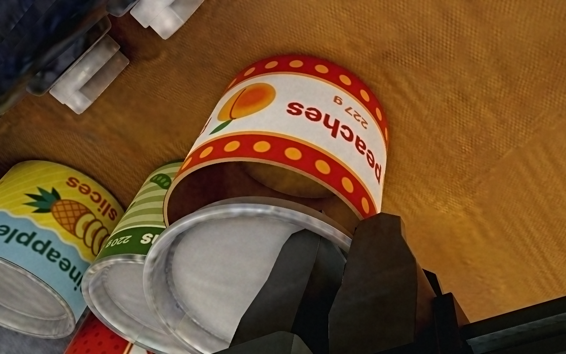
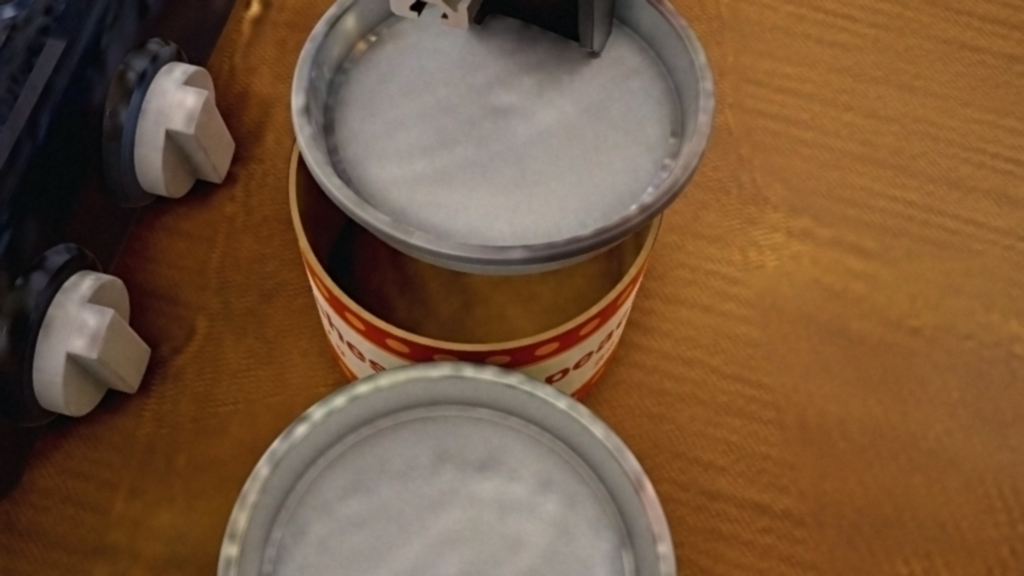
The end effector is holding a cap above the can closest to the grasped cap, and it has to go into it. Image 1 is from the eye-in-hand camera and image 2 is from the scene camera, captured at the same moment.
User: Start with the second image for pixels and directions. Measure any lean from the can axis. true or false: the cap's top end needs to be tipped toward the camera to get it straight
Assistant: true
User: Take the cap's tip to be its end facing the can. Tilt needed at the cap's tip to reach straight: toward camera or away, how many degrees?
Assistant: Away, 10°
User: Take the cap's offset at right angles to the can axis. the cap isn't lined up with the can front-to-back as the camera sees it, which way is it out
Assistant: back, away from the camera
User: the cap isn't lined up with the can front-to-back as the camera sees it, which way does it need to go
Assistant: forward, toward the camera
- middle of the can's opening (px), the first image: (265, 240)
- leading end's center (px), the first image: (268, 282)
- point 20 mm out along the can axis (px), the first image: (246, 295)
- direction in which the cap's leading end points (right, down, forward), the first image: [0.15, -0.56, 0.82]
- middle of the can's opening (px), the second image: (477, 175)
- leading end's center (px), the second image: (503, 123)
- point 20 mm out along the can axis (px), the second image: (478, 115)
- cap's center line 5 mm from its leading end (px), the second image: (503, 103)
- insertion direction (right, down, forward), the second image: [-0.03, 0.39, 0.92]
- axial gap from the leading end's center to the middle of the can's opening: 14.0 mm
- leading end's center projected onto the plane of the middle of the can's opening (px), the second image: (501, 164)
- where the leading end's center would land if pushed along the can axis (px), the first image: (280, 243)
